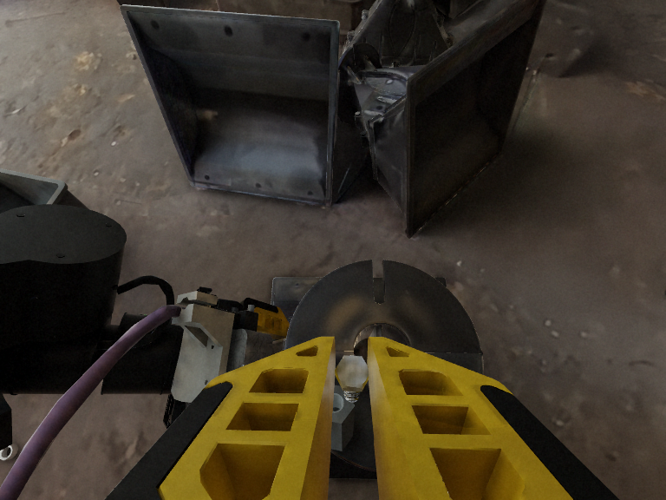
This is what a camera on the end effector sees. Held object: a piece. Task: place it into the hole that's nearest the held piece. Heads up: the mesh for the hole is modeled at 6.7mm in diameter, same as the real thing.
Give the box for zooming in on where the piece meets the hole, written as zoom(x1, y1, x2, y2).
zoom(270, 340, 400, 470)
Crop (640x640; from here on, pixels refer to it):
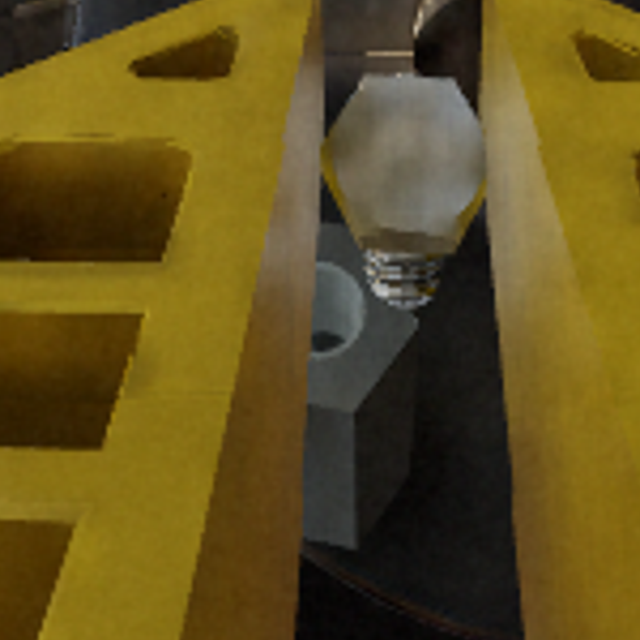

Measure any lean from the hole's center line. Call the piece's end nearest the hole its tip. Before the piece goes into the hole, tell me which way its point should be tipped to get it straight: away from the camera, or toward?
Toward

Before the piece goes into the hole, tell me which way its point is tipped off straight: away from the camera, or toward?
Away

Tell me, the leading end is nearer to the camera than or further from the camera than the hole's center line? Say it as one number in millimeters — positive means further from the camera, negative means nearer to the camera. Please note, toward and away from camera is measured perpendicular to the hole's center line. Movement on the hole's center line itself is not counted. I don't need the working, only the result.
-3.3

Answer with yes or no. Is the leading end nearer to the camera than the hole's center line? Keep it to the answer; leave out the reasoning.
yes

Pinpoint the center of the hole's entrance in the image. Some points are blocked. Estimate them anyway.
[319, 309]

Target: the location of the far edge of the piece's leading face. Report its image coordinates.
[403, 227]

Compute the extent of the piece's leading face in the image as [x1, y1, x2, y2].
[365, 227, 443, 311]

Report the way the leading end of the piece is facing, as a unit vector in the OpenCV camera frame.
[0.04, 0.67, 0.74]

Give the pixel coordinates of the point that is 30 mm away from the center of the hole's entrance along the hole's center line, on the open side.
[310, 144]

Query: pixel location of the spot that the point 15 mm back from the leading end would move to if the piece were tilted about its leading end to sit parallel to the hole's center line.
[408, 178]

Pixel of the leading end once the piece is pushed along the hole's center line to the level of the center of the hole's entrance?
[400, 352]
